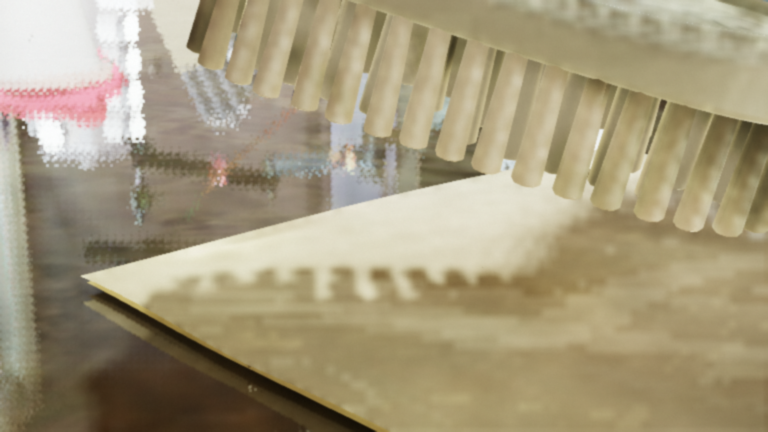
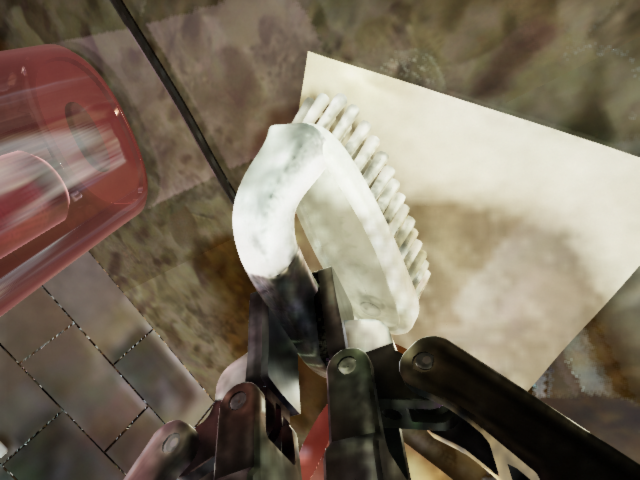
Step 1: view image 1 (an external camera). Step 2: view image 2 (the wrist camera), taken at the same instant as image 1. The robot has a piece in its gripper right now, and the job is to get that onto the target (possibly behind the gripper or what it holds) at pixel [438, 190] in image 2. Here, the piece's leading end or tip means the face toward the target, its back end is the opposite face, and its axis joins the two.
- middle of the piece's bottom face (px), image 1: (470, 121)
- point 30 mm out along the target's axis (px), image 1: (536, 77)

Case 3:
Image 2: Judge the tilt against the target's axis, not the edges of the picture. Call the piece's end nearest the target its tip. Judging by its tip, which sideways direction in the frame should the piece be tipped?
Left

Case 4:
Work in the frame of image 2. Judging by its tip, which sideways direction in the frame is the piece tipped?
Right
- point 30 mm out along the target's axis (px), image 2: (420, 222)
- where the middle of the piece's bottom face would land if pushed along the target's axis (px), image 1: (466, 260)
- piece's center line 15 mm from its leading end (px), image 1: (492, 39)
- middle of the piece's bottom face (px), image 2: (371, 203)
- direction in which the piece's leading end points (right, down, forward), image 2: [0.51, -0.70, 0.50]
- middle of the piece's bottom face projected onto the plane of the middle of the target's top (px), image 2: (390, 179)
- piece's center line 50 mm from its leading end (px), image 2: (309, 294)

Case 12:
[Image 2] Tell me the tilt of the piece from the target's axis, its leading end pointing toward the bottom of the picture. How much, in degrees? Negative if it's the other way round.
-17

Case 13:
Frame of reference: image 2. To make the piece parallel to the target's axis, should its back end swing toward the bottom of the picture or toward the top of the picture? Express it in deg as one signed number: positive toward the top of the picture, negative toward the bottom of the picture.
17
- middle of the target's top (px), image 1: (528, 231)

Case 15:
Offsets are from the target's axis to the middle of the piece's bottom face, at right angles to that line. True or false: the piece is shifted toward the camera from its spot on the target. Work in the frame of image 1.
True

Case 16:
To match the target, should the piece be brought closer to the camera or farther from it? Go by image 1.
Farther
